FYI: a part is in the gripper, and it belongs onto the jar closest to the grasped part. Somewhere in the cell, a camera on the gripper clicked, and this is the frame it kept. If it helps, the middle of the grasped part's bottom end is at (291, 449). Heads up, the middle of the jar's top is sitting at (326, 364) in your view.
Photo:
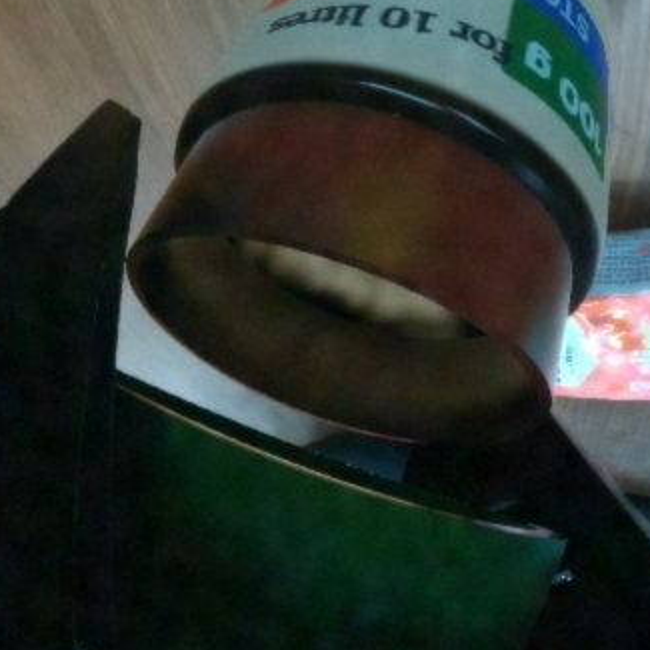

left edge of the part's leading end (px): (51, 337)
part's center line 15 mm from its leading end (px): (246, 559)
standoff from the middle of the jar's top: 13 mm
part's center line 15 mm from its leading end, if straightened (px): (245, 562)
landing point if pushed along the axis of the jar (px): (326, 356)
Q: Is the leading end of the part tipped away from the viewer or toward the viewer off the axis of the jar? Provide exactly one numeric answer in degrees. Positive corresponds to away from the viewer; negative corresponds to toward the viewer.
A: -13
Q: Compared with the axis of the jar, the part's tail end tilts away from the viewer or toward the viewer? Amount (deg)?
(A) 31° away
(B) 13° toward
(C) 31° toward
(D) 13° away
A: D
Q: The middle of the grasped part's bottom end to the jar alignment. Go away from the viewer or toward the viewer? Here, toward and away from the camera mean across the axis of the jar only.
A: away
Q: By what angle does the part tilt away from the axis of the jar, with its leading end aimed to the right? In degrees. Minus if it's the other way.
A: 0
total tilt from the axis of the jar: 13°
